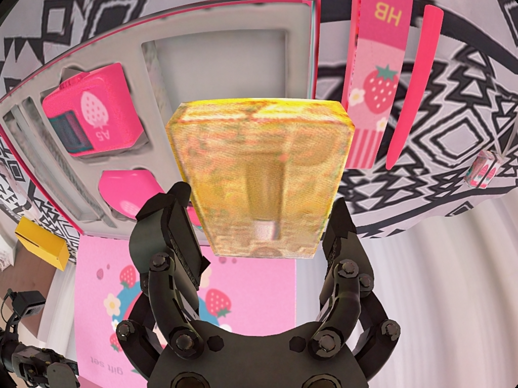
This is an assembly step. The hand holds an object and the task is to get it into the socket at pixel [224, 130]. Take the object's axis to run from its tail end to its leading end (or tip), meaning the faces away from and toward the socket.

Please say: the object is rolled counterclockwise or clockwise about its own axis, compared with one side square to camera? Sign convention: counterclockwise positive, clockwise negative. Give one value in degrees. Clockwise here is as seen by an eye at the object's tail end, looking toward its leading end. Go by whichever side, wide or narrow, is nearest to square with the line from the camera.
+1

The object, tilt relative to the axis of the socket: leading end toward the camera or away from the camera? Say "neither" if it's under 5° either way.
neither

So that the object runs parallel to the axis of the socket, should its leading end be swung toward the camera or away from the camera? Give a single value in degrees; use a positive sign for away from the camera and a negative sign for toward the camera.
-1

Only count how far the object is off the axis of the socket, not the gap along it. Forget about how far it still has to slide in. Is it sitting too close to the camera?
No

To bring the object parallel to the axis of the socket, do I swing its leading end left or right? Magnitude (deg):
right, 1°

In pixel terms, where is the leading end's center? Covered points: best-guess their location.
[262, 186]

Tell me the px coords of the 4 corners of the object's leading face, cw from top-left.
[180, 103], [341, 99], [310, 234], [219, 235]

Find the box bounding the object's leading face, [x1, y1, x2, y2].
[180, 99, 341, 235]

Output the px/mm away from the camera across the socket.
1.3

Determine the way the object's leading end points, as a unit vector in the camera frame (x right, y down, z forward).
[0.01, -0.74, 0.67]

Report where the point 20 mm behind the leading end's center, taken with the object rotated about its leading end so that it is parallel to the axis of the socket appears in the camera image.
[262, 211]

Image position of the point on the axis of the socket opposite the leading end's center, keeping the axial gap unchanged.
[217, 153]

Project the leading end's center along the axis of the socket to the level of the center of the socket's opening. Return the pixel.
[263, 161]
